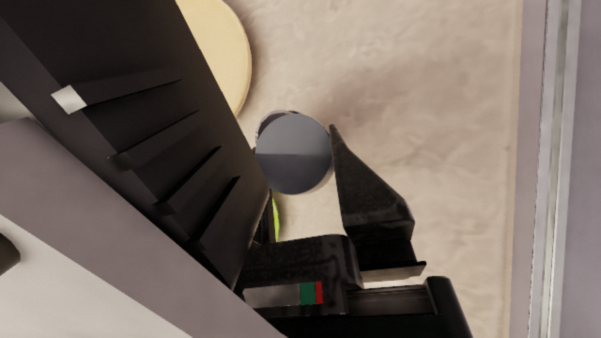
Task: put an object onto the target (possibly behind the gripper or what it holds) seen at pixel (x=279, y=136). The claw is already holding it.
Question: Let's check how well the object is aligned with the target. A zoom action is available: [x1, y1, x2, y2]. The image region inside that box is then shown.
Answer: [190, 60, 370, 240]
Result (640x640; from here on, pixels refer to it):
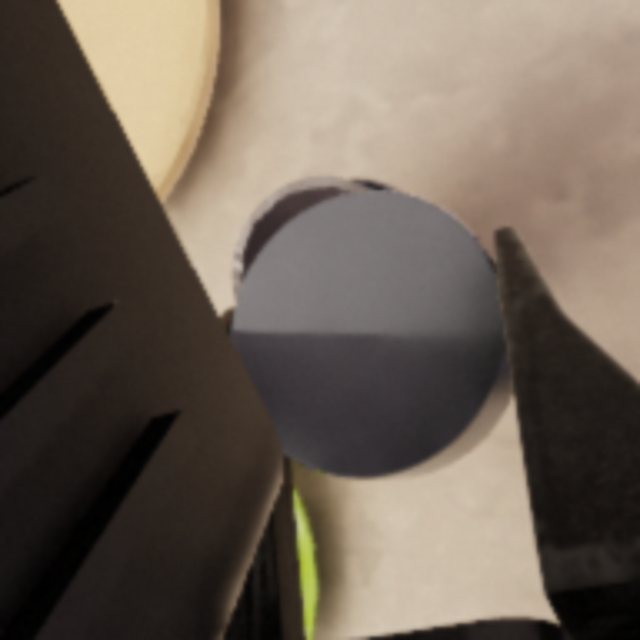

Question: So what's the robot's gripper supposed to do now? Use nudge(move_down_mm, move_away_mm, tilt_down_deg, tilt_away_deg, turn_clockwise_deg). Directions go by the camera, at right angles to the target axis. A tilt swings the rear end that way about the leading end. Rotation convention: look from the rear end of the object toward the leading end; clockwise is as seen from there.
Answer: nudge(-10.3, 25.0, 5, -4, 0)
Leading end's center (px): (391, 348)
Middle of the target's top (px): (317, 270)
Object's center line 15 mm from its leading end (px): (365, 334)
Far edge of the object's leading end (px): (280, 312)
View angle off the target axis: 22.7°
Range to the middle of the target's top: 16.4 cm
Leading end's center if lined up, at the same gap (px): (289, 259)
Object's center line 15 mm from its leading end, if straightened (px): (368, 343)
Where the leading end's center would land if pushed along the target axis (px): (410, 351)
